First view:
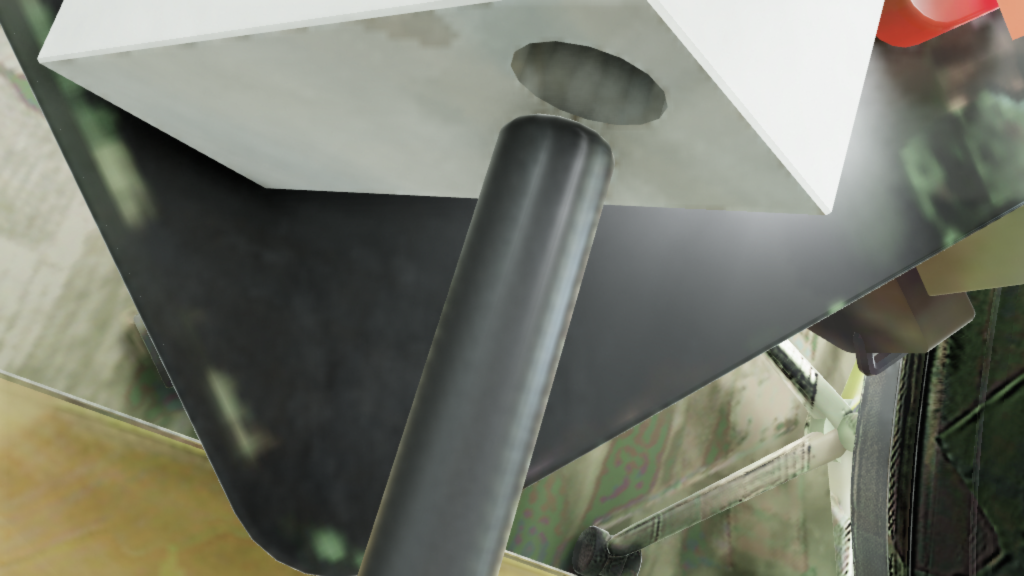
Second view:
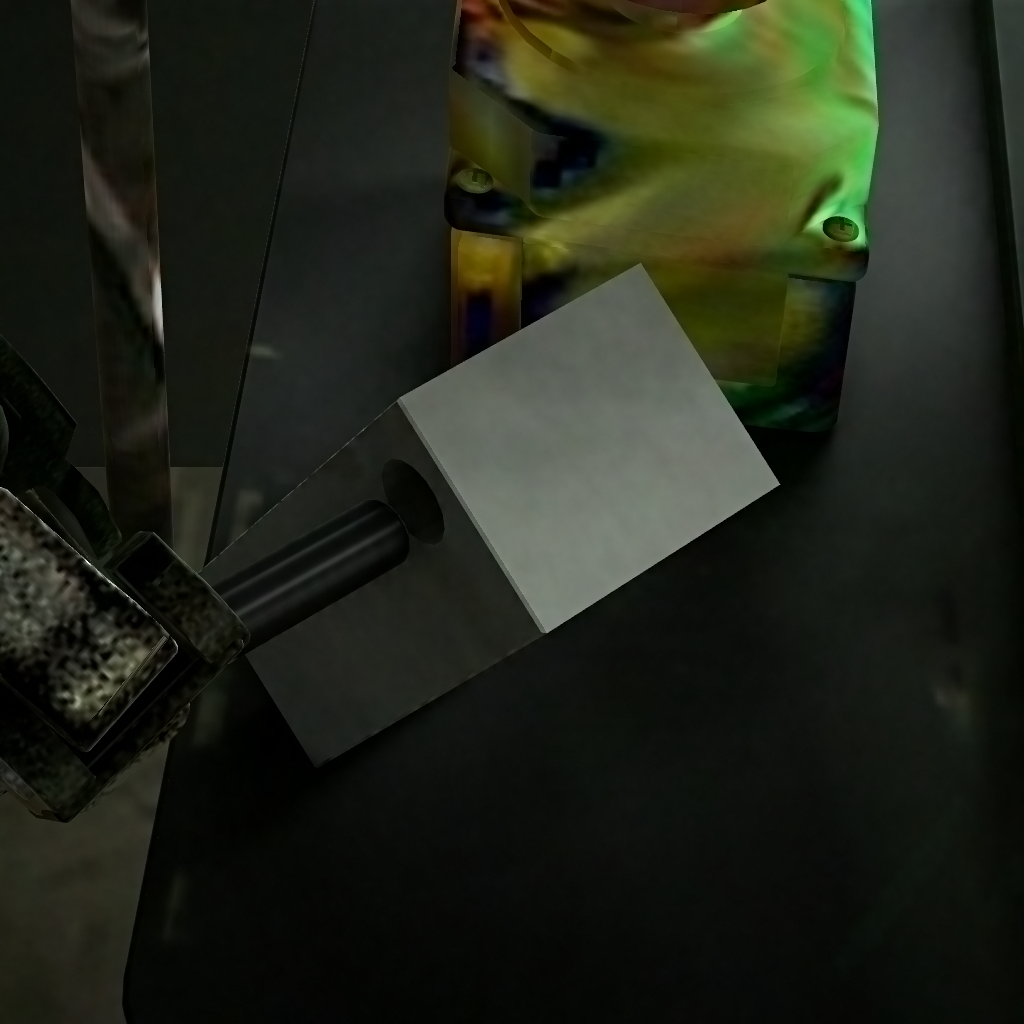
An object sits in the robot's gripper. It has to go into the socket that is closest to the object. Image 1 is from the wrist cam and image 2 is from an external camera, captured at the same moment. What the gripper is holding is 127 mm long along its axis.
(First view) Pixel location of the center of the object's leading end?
(561, 134)
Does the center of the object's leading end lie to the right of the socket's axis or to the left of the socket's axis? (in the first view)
left
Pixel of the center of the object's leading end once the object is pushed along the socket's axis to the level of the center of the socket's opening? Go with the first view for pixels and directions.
(574, 95)
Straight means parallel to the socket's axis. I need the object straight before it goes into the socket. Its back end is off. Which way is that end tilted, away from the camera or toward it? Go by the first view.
Toward the camera.
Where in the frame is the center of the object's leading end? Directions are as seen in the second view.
(391, 527)
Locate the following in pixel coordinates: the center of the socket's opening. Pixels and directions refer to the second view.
(412, 501)
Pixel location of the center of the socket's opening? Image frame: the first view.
(588, 86)
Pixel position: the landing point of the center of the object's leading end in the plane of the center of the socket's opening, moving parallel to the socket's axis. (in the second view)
(411, 515)
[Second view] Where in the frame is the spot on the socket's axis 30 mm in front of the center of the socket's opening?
(251, 596)
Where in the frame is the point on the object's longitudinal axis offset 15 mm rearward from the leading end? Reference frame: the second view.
(312, 572)
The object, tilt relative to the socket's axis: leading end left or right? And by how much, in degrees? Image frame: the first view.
left, 1 deg
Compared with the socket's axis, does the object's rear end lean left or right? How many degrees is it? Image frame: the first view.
right, 1 deg
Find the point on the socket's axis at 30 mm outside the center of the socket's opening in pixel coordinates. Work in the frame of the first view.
(482, 417)
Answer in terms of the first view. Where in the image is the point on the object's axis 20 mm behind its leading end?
(498, 346)
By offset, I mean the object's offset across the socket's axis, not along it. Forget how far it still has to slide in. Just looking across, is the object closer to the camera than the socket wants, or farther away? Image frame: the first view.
farther away
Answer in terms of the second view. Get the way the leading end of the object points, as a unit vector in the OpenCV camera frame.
[0.74, -0.43, 0.52]
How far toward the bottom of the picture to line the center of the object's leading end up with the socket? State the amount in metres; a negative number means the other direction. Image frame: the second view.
-0.0017
